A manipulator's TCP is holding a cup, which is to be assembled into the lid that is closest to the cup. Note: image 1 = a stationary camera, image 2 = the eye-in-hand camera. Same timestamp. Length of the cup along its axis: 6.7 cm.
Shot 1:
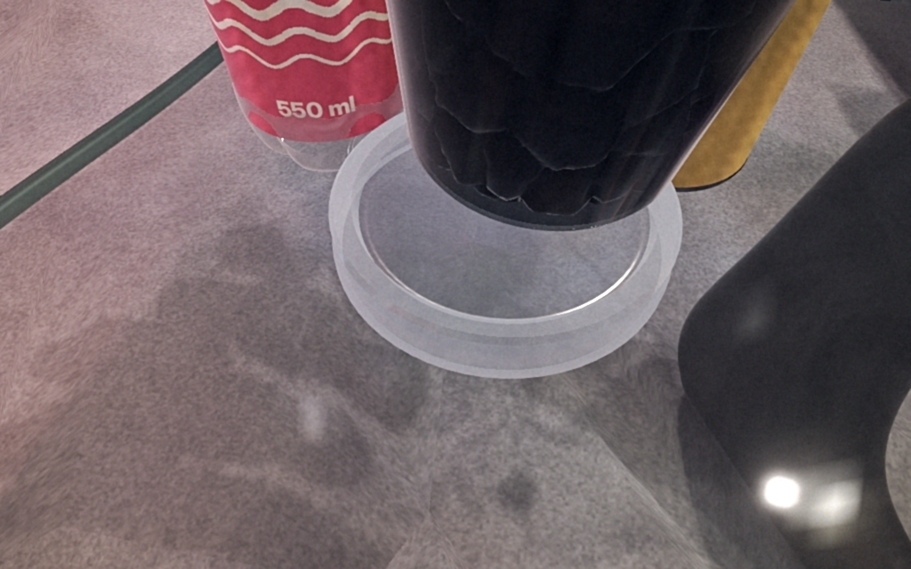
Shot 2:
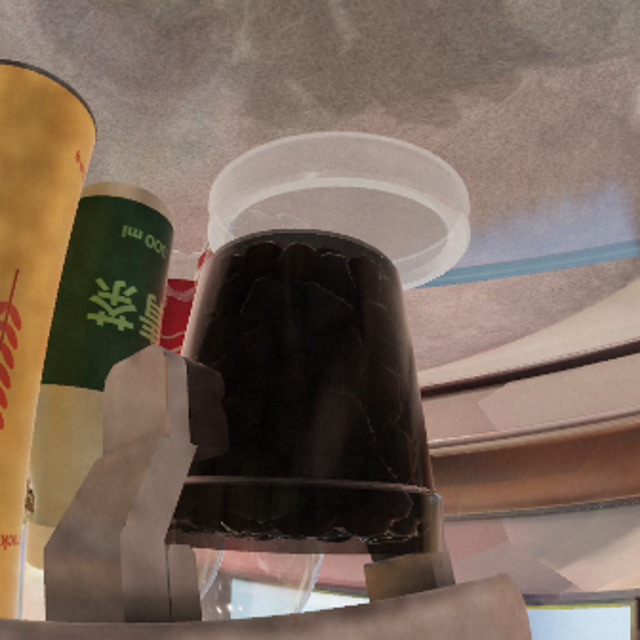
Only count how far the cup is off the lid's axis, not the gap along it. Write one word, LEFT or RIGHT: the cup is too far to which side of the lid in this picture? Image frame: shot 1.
RIGHT

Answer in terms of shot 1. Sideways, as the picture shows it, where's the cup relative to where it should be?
Too far right

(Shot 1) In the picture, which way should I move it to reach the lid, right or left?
left

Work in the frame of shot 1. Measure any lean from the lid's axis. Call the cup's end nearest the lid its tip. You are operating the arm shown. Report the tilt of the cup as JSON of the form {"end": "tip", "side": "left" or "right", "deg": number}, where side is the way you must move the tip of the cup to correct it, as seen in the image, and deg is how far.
{"end": "tip", "side": "right", "deg": 3}

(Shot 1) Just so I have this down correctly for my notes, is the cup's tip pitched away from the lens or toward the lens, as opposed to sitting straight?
Away

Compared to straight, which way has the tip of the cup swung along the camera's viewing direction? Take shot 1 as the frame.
Away from the camera

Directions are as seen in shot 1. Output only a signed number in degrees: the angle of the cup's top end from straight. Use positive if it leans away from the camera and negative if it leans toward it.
-2

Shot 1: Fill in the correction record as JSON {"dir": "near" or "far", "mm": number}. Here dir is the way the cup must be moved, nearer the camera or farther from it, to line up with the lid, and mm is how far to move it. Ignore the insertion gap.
{"dir": "near", "mm": 8}

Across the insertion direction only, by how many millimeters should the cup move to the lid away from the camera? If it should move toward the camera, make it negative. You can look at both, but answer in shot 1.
-8 mm
